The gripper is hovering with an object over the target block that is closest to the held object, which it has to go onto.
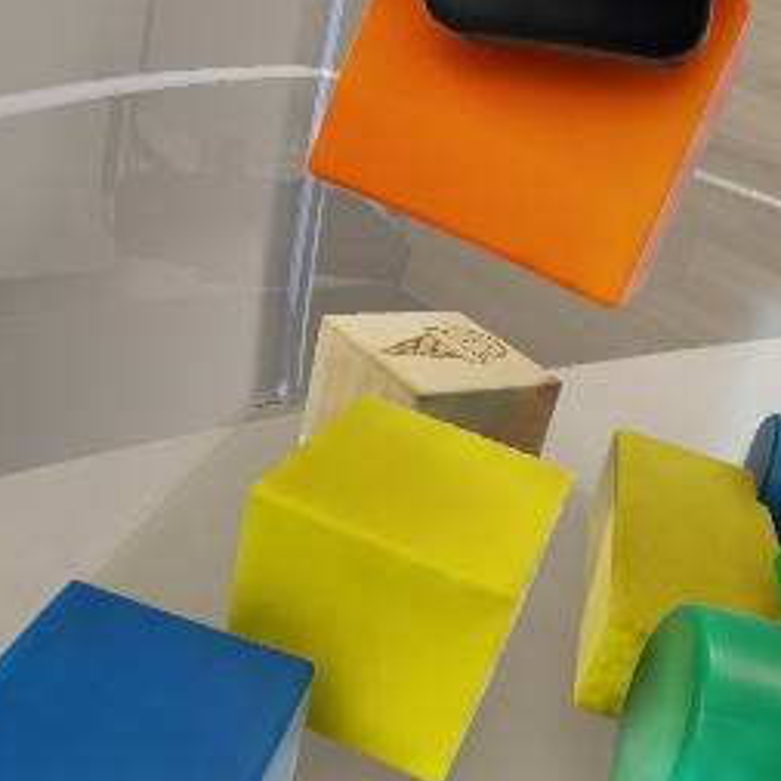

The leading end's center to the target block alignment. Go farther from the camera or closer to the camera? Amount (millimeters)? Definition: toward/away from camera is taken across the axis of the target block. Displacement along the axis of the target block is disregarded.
0.0 mm
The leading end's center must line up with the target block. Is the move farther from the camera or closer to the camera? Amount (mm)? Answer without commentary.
0.0 mm
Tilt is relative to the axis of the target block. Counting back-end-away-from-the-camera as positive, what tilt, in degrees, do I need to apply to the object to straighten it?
-7 degrees
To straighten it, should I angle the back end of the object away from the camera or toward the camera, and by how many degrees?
Toward the camera, 7 degrees
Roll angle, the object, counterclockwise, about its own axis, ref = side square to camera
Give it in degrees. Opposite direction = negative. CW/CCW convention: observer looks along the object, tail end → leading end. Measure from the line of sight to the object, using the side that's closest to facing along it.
-13
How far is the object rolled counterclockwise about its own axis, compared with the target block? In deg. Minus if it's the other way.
-1
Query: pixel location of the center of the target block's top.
(429, 474)
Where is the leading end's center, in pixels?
(490, 238)
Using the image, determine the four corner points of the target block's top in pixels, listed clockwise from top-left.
(244, 484), (364, 389), (578, 467), (519, 593)
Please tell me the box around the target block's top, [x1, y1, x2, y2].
[244, 389, 578, 593]
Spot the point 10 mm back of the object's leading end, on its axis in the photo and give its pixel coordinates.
(531, 148)
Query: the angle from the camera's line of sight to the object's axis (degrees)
85
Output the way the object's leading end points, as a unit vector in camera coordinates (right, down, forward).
[-0.40, 0.83, 0.40]
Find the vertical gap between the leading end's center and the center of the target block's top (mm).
27.7
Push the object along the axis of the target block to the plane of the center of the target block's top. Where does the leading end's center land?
(428, 474)
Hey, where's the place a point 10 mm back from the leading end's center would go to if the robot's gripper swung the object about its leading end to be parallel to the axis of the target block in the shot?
(515, 143)
